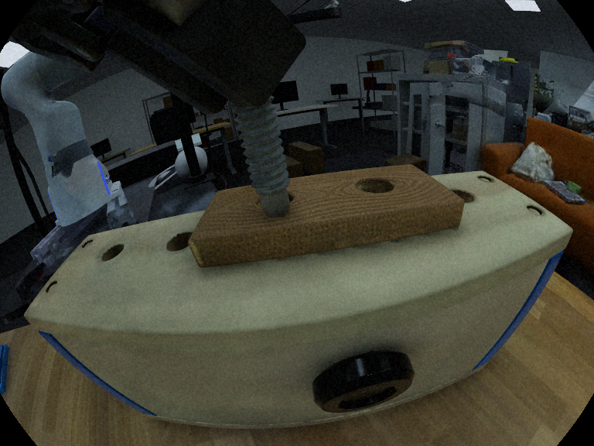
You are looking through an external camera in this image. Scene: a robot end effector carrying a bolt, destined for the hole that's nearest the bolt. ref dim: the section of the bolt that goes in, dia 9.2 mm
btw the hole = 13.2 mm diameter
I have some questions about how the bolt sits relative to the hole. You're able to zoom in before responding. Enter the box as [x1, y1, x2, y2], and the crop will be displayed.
[210, 110, 390, 290]
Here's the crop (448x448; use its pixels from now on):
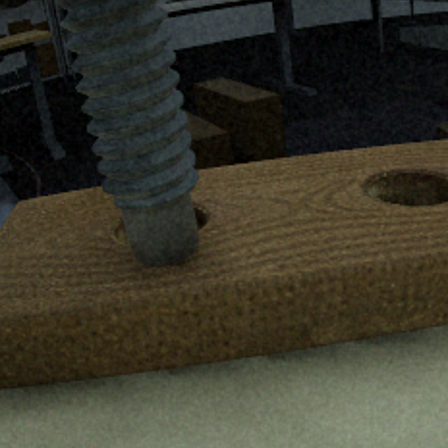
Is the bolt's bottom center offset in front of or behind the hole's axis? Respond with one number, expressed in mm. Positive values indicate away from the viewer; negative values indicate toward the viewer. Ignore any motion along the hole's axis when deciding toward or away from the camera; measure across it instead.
-9.8
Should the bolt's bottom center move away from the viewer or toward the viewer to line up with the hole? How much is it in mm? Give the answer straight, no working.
away, 9.8 mm
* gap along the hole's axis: 0.4 mm
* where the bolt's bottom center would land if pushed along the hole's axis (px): (167, 252)
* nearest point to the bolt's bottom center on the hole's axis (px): (159, 219)
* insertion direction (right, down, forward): [0.14, 0.85, 0.50]
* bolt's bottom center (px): (166, 250)
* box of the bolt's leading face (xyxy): [133, 233, 200, 268]
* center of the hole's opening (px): (159, 222)
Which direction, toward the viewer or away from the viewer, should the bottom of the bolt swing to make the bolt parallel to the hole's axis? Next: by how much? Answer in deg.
toward, 2°
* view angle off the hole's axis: 66°
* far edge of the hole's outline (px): (156, 204)
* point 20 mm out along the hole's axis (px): (132, 81)
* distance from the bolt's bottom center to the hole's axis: 9.8 mm
